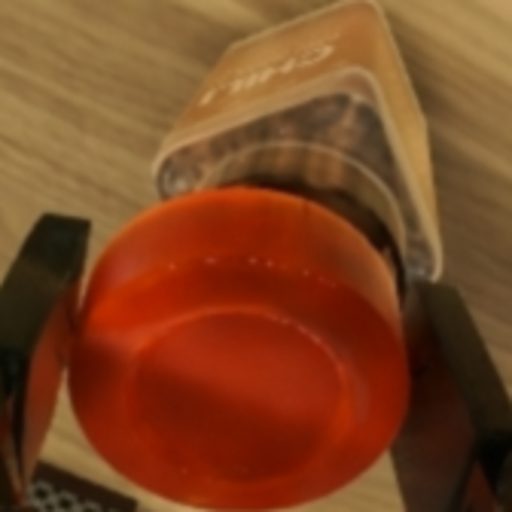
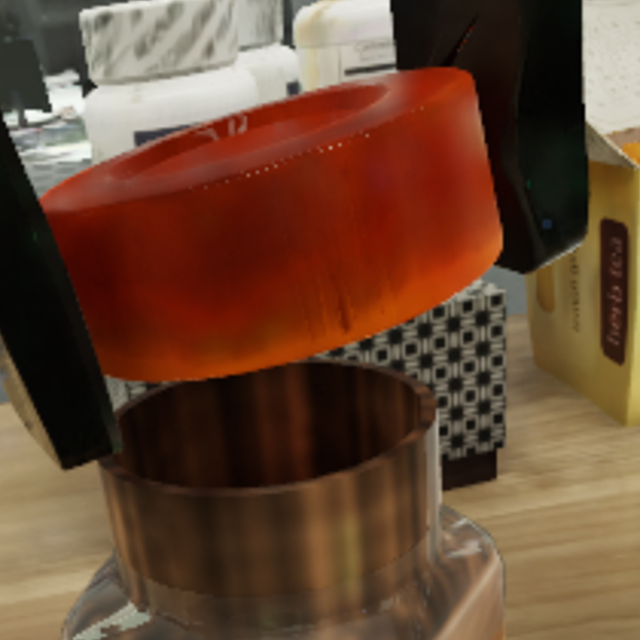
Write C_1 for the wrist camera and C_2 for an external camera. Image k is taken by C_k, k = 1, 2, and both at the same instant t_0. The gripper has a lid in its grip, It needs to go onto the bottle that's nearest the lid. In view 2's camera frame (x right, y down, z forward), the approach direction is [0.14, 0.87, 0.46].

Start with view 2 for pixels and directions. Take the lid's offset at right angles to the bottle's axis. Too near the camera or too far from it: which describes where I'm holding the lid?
Too far from it.
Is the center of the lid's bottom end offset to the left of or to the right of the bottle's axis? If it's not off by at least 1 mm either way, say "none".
Right
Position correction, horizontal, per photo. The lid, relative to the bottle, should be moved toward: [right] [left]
Left
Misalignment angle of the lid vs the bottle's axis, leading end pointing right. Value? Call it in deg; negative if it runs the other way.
+8
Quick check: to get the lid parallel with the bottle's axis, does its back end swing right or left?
Right
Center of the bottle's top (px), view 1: (283, 286)
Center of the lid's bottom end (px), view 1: (240, 326)
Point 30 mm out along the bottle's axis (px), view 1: (257, 403)
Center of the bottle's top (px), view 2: (261, 417)
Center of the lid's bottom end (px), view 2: (284, 291)
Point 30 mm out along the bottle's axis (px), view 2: (226, 122)
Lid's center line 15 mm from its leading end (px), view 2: (247, 145)
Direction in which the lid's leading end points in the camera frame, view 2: [0.28, 0.85, 0.45]
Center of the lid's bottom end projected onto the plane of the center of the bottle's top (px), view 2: (295, 403)
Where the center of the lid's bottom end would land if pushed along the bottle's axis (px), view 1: (252, 284)
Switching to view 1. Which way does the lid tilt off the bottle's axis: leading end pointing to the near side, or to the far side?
Near side
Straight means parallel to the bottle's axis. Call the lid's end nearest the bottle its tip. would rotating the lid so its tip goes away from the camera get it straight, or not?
yes
